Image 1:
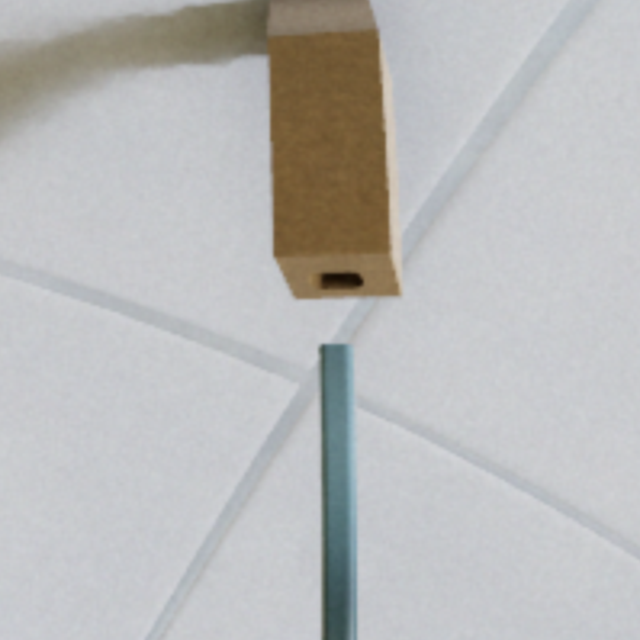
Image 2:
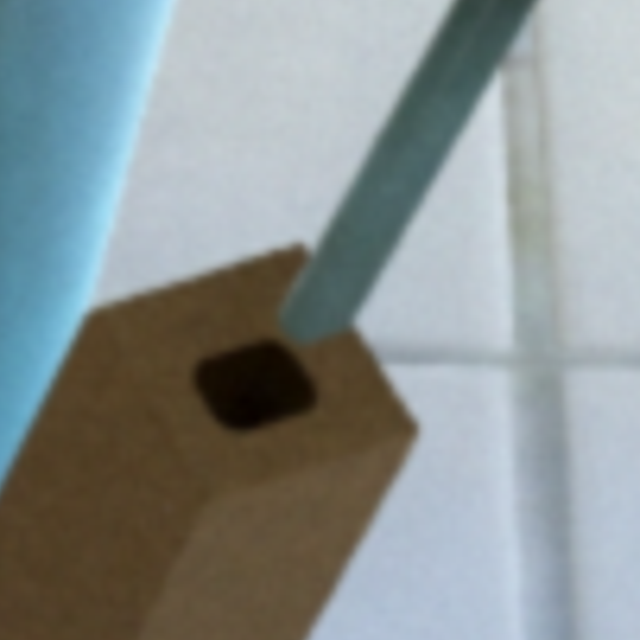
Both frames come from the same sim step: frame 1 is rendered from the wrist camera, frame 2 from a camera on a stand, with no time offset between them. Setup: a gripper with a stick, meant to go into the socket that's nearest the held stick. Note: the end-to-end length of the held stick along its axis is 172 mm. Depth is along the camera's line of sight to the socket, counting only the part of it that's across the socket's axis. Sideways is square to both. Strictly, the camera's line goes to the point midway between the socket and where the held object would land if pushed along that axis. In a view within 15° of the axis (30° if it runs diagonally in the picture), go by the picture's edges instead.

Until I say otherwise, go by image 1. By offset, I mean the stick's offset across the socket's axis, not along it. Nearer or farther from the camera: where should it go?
nearer
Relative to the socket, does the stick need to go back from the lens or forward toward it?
Forward toward the lens, 2 mm.
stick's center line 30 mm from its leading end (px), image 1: [339, 561]
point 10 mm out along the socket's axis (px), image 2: [308, 282]
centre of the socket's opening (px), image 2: [255, 386]
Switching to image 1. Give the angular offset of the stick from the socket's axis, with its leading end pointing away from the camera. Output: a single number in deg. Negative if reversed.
-1.0
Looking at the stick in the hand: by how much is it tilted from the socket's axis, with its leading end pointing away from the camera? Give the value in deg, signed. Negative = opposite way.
-1.0
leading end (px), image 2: [315, 318]
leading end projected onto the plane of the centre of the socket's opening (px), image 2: [265, 414]
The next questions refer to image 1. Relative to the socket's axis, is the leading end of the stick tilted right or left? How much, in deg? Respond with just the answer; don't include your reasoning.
left, 0.7°
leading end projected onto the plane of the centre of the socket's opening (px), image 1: [335, 286]
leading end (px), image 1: [336, 347]
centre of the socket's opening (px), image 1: [336, 280]
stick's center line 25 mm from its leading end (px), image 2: [464, 55]
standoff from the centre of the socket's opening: 9 mm
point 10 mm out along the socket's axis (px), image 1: [337, 346]
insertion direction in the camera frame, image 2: [-0.32, 0.59, 0.74]
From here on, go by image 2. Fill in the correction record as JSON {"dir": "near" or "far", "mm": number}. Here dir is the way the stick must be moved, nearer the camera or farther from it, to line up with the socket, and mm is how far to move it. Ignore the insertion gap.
{"dir": "far", "mm": 1}
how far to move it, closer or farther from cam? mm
farther, 1 mm
